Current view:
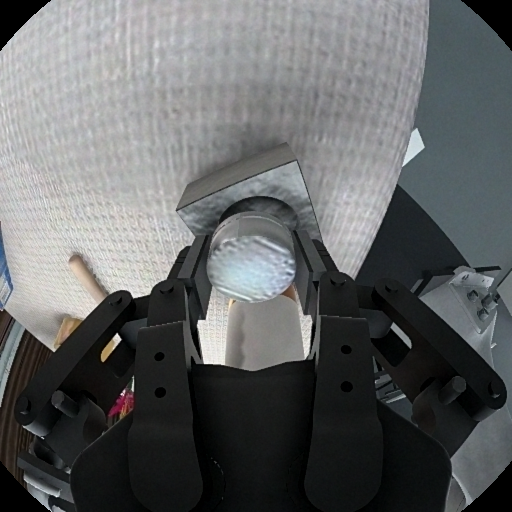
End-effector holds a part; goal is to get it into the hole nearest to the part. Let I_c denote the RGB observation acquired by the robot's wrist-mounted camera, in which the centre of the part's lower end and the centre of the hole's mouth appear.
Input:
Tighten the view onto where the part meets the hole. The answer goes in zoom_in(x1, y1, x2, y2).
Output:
zoom_in(170, 160, 330, 320)
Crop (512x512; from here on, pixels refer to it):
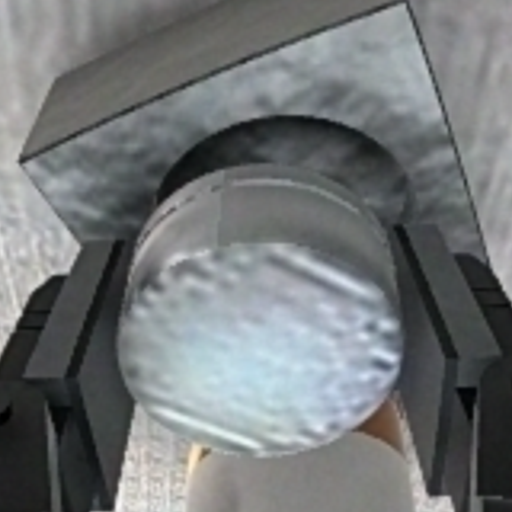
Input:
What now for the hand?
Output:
Swing the part's tail end 6.5 degrees farther from the camera, pivoting on its leading end. Shift the part 4 mm right. Then slide it straight in.
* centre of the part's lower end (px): (262, 281)
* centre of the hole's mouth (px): (285, 234)
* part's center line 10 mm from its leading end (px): (263, 322)
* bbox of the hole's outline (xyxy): [149, 115, 418, 328]
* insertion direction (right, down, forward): [-0.04, -0.69, 0.72]
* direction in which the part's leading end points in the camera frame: [-0.03, -0.61, 0.79]
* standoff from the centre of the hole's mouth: 12 mm
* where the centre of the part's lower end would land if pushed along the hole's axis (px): (260, 233)
